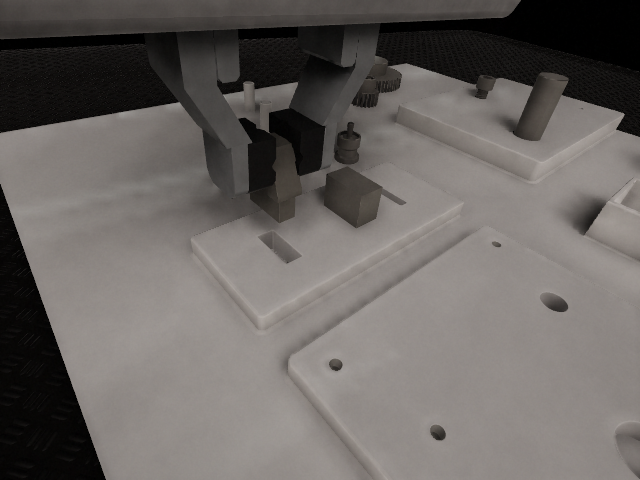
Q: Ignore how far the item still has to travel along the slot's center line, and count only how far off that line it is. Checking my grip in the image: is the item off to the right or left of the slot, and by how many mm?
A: Left, 3 mm
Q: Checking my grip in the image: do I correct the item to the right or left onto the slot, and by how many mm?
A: Right, 3 mm
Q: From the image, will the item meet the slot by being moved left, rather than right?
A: No
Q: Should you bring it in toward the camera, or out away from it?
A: In toward the camera
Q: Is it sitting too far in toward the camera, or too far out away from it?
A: Too far out away from it
